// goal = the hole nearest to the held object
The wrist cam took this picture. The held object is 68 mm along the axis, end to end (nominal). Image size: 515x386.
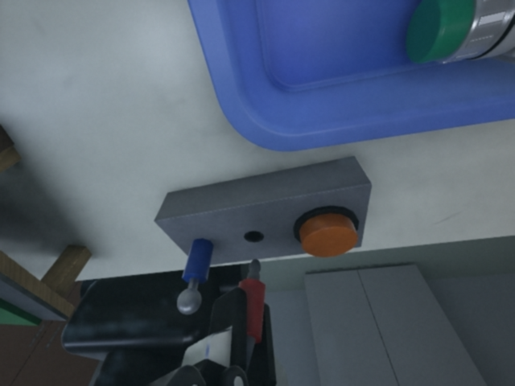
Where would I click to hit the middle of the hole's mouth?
[253, 236]
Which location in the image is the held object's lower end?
[255, 261]
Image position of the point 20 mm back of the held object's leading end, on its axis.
[252, 289]
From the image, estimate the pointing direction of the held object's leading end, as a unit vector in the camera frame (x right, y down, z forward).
[0.11, -0.58, 0.81]
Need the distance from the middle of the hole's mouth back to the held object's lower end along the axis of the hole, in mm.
19.3
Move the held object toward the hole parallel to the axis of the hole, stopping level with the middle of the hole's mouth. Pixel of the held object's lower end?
[256, 237]
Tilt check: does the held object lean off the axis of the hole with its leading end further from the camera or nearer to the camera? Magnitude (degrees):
8° further
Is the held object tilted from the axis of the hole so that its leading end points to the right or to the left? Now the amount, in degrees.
6° right
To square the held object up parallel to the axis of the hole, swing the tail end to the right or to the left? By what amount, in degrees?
6° right
